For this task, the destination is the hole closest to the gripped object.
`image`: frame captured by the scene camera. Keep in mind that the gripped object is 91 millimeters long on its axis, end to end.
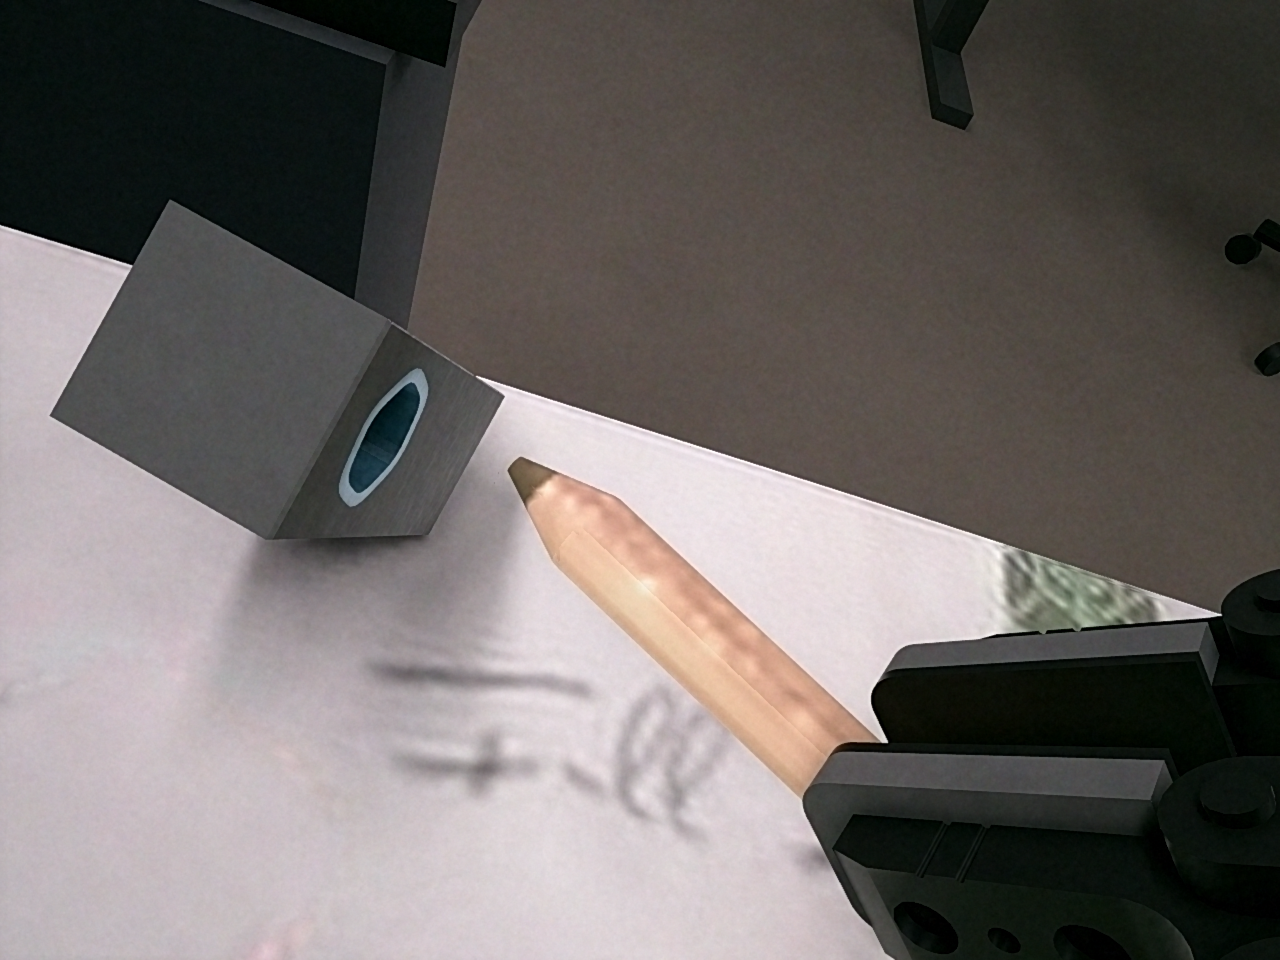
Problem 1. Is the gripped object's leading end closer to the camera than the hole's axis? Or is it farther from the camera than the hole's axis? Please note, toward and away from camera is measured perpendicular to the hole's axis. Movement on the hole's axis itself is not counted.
closer
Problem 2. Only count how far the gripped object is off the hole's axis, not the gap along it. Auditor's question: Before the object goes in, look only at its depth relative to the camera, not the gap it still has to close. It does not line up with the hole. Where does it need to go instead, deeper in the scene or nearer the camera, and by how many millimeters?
Deeper in the scene, 10.2 mm
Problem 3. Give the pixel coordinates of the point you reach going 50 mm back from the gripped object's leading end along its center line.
(809, 741)
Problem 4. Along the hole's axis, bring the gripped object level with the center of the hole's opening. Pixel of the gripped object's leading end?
(384, 391)
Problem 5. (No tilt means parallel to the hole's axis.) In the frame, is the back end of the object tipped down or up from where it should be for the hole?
down
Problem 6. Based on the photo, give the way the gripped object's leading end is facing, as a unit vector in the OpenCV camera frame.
[-0.73, -0.67, 0.14]
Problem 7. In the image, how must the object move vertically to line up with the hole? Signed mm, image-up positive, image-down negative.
-5.3 mm
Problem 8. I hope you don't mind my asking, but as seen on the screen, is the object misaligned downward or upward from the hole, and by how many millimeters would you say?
Upward, 5.3 mm
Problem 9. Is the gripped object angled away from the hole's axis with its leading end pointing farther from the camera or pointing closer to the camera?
farther
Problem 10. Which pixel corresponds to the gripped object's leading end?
(514, 464)
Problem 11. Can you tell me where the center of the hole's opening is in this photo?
(385, 438)
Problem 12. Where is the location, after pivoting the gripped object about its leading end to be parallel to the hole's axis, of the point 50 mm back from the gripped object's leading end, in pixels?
(864, 658)
